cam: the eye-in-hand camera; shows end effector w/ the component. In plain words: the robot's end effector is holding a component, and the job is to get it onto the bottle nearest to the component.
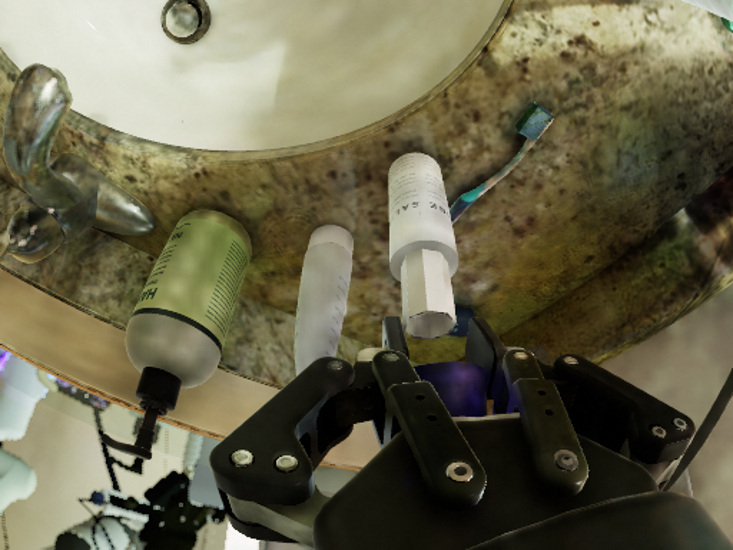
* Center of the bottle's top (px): (429, 325)
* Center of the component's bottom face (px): (441, 374)
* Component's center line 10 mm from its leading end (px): (442, 398)
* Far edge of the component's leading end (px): (442, 385)
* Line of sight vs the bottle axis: 57°
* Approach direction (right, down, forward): [0.03, -0.75, 0.66]
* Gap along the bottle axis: 23 mm
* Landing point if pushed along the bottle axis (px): (437, 327)
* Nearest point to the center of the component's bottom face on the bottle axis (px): (433, 373)
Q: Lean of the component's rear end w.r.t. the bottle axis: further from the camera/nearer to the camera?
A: Further
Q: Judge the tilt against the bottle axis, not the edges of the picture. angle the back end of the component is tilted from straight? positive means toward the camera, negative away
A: -10°
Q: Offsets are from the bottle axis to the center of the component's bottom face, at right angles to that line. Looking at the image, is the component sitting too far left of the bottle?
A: No
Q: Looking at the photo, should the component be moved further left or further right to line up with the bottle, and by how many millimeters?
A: Further left, 3 mm
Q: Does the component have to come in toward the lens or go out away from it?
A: in
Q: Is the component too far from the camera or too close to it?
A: Too far from the camera, by 2 mm.
